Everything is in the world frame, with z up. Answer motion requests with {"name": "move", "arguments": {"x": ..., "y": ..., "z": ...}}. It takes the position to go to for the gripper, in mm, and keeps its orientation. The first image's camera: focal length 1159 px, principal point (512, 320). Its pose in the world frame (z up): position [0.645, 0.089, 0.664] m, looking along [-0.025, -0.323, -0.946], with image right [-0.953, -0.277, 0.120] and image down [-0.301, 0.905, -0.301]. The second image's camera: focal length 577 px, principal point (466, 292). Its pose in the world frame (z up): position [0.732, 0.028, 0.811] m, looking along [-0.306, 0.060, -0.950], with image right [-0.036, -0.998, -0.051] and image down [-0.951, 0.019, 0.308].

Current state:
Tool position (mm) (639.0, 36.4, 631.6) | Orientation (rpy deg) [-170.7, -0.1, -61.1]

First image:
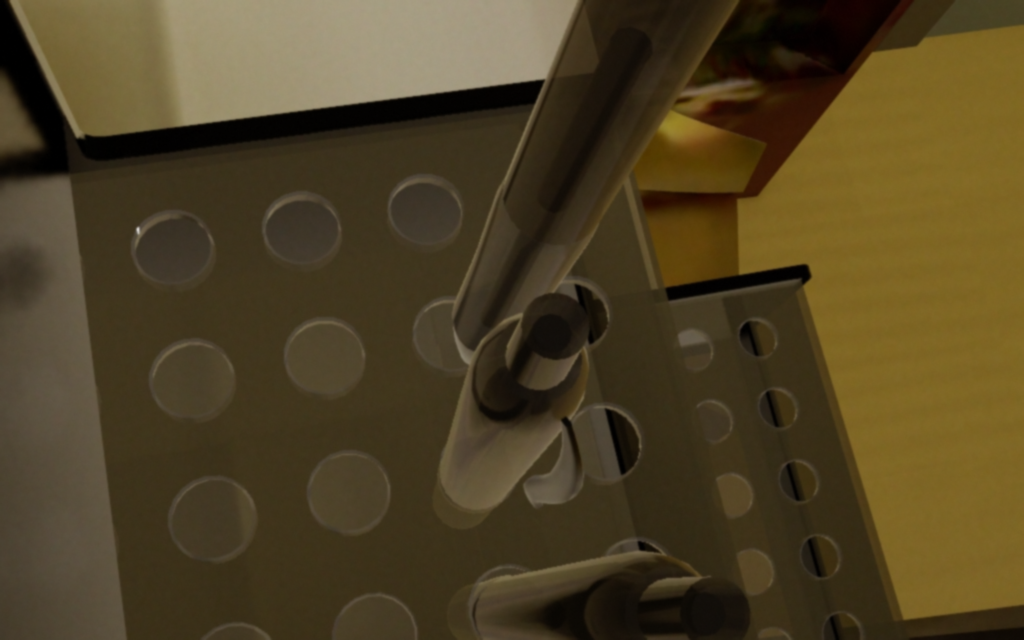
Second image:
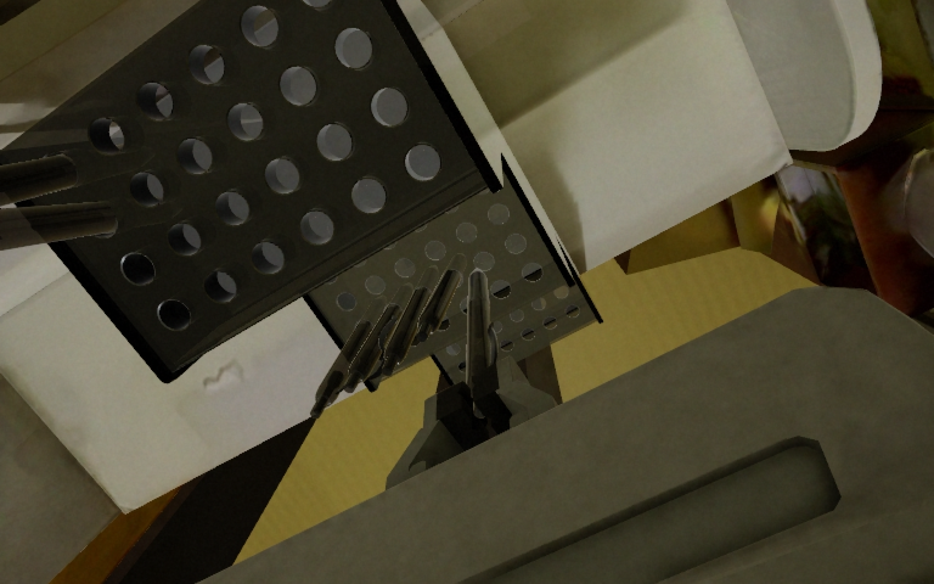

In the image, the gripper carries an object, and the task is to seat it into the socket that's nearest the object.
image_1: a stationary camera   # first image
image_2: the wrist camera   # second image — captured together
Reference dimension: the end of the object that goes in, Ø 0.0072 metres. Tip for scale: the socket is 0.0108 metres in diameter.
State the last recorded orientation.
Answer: [-170.7, -0.1, -61.1]
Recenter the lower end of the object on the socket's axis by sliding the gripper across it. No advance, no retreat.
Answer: {"name": "move", "arguments": {"x": 642.8, "y": 32.8, "z": 631.6}}
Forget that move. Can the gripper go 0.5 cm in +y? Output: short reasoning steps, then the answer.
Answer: Now at (639.0, 36.4, 631.6)
Move by (0.0, 5.0, 0.0)
x: 639.0 + 0.0 = 639.0
y: 36.4 + 5.0 = 41.4
z: 631.6 + 0.0 = 631.6
=> {"name": "move", "arguments": {"x": 639.0, "y": 41.4, "z": 631.6}}
